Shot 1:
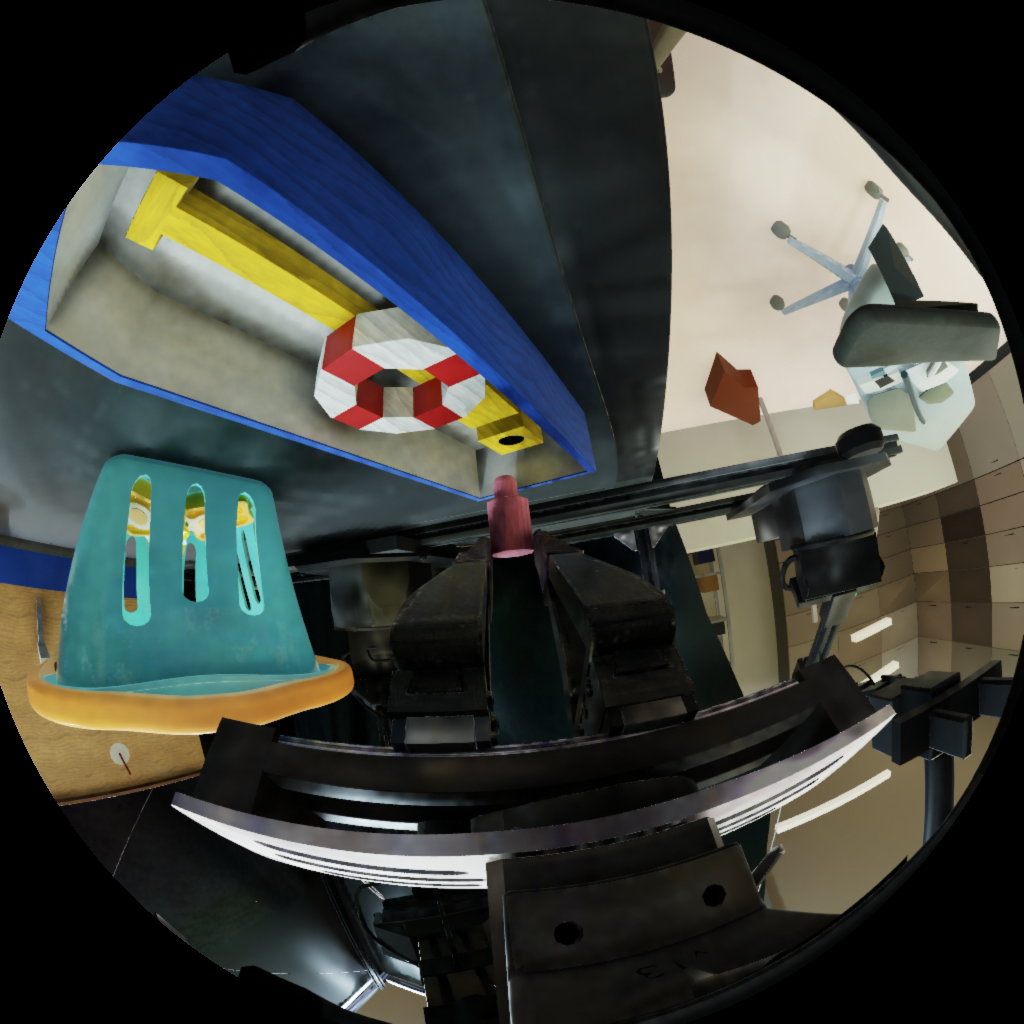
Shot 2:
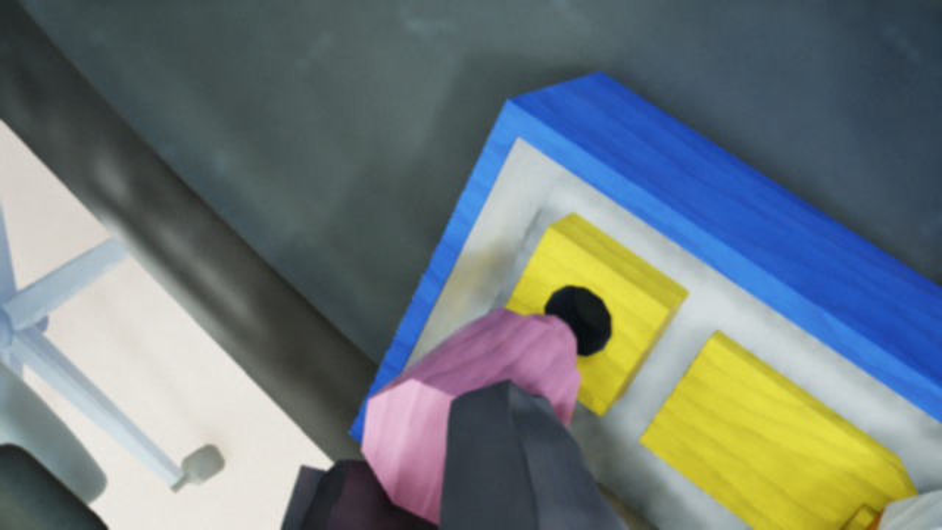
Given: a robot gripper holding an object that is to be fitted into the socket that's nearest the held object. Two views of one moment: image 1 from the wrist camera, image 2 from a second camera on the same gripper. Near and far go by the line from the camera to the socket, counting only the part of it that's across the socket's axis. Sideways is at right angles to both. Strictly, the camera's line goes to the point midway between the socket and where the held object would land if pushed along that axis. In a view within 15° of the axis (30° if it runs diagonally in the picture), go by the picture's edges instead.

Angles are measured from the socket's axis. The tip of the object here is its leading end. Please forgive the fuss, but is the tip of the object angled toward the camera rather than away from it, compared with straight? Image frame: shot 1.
No
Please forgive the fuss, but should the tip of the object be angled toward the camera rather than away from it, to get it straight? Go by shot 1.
Yes
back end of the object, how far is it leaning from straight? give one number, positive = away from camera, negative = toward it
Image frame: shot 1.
-3°
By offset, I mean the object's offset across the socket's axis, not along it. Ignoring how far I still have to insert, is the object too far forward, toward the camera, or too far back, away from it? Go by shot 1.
It's too far back.
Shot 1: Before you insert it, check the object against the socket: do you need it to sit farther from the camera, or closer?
Closer
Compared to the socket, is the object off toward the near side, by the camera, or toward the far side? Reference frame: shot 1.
Toward the far side, 0.7 mm.
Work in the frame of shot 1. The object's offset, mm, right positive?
-5.2 mm
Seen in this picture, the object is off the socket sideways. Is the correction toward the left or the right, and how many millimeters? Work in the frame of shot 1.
Toward the right, 5.2 mm
